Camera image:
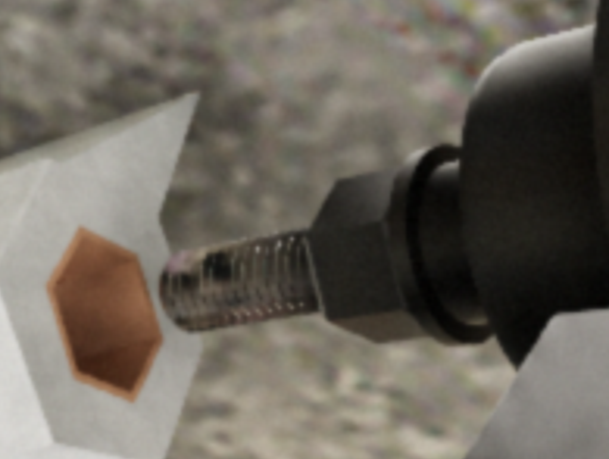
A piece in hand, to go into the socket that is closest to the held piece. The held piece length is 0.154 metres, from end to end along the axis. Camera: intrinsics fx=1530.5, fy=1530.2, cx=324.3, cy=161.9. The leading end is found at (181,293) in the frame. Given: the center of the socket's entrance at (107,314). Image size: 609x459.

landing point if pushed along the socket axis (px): (126,307)

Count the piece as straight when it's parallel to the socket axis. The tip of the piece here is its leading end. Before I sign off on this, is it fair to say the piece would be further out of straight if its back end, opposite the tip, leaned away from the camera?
No

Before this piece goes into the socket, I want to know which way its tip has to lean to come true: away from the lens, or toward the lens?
Toward the lens
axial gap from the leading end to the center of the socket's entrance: 0.0064 m
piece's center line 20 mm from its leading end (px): (358,261)

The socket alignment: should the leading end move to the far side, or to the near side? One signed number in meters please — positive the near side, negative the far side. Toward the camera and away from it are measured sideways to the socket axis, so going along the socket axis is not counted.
+0.0031

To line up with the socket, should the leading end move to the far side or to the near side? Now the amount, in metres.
near side, 0.0031 m

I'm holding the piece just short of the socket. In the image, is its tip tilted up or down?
Up

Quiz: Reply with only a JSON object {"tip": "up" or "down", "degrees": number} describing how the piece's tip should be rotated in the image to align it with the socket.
{"tip": "down", "degrees": 4}
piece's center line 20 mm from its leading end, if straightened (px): (368,241)
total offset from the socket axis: 0.0031 m
